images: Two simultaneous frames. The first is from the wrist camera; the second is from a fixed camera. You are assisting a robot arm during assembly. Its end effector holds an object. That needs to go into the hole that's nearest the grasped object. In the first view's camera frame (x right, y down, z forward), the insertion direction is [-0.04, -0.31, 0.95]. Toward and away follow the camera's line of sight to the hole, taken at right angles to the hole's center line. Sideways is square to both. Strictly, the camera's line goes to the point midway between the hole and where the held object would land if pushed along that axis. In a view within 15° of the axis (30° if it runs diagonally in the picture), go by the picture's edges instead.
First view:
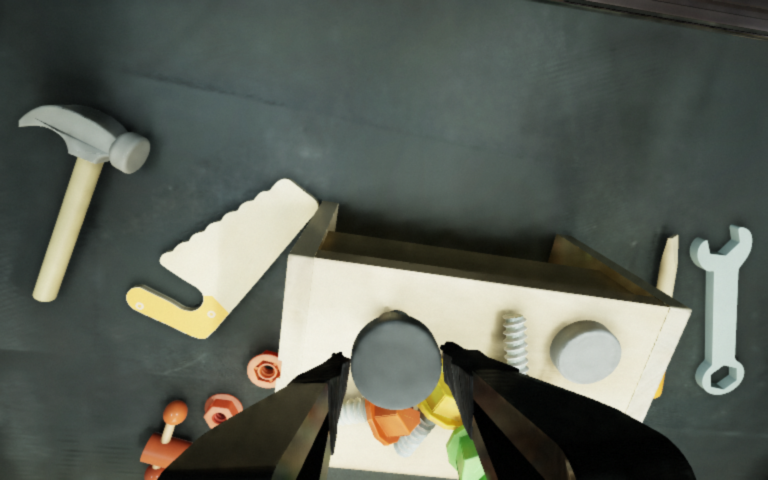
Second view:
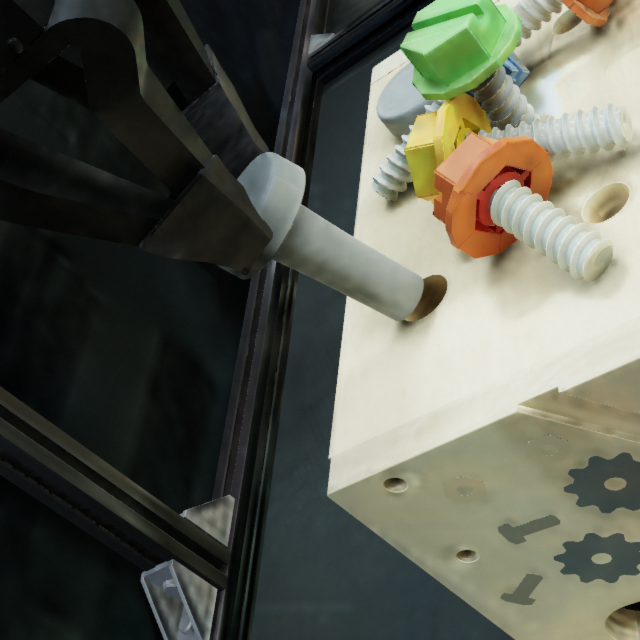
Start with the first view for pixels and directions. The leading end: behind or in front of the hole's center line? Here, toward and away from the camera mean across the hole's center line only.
in front
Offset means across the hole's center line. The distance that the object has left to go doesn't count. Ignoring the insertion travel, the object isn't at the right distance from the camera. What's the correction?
Move it farther from the camera.
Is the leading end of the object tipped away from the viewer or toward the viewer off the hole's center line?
away
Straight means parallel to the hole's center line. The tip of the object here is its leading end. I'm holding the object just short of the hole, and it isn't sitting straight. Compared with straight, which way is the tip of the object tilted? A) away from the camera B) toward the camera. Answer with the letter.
A
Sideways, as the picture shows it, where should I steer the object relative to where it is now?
Further right
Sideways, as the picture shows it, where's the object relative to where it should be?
Too far left
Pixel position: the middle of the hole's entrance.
(395, 324)
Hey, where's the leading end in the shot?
(390, 325)
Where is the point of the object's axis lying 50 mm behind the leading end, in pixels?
(395, 361)
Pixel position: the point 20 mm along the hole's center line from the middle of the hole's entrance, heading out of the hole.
(398, 347)
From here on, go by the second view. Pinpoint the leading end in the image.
(408, 298)
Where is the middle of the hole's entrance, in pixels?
(423, 297)
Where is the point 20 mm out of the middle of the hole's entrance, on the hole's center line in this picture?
(379, 253)
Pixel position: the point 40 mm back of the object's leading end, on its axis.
(287, 232)
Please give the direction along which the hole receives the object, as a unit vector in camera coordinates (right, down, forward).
[0.64, 0.59, 0.49]
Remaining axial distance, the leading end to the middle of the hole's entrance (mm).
4.5 mm
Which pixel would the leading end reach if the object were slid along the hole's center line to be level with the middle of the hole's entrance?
(418, 308)
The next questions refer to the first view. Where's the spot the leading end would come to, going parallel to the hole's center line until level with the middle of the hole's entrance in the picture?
(389, 320)
